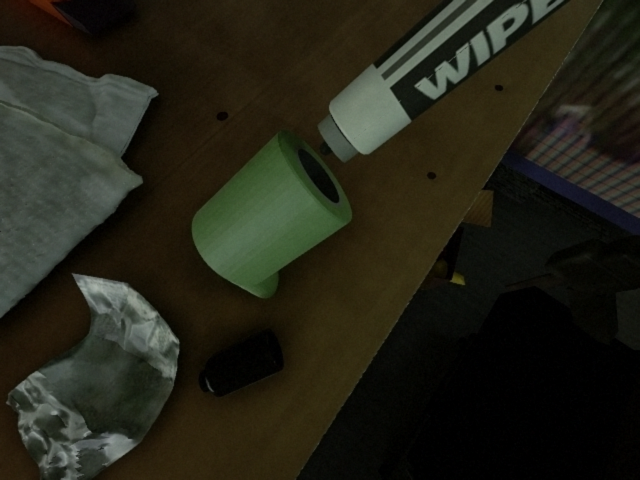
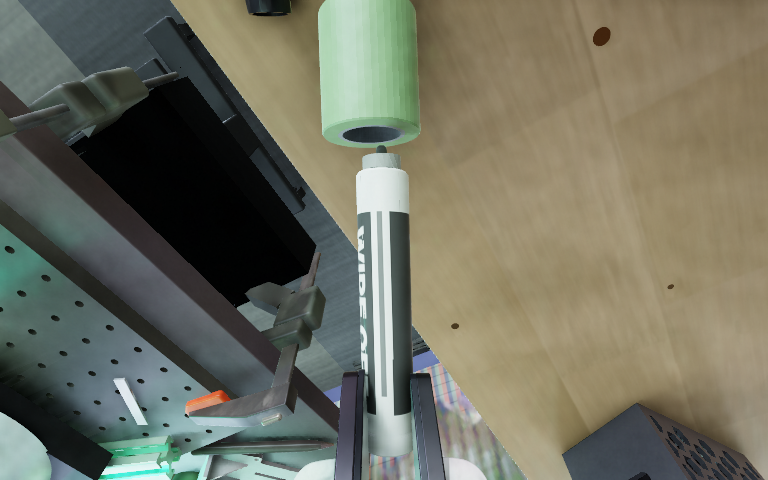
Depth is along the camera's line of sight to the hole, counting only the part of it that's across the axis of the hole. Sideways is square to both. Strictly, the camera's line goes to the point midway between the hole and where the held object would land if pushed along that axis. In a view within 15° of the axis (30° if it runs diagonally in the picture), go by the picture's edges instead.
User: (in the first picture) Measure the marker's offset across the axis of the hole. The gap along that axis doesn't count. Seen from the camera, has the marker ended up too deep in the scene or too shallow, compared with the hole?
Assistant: Too shallow

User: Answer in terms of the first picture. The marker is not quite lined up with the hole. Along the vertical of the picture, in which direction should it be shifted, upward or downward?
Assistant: Downward

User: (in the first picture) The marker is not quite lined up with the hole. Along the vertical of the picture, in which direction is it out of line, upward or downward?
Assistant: Upward

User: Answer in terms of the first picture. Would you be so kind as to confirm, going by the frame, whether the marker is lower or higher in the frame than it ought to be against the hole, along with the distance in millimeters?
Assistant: Higher, 4.9 mm
